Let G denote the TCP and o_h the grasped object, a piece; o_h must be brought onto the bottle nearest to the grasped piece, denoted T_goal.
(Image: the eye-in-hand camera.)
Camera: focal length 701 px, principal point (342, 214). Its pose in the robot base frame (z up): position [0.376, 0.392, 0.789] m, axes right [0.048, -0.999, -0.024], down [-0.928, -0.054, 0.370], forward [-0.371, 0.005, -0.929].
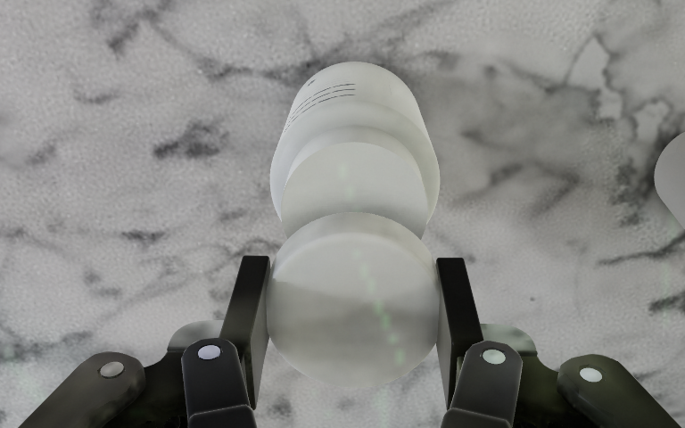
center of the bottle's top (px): (353, 213)
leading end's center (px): (353, 289)
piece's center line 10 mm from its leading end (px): (353, 308)
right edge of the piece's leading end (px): (439, 291)
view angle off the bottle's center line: 21.6°
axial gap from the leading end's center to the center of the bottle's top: 8 mm
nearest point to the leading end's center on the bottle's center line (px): (353, 224)
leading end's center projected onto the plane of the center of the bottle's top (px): (354, 275)
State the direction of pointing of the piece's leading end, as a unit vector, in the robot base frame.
[0.03, 0.00, -1.00]
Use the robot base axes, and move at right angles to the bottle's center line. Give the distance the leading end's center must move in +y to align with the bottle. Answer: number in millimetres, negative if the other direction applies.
1
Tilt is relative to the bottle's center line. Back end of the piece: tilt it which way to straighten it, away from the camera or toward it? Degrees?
Toward the camera, 1.5°
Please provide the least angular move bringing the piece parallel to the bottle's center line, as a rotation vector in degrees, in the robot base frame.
[0, 2, 0]
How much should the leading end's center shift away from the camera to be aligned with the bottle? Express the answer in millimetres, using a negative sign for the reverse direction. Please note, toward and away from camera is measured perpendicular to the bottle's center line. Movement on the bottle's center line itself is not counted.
-19
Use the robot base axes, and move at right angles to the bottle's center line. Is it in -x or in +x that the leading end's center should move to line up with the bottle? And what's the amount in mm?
+x, 19 mm
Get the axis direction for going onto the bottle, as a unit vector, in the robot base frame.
[0.00, 0.00, -1.00]
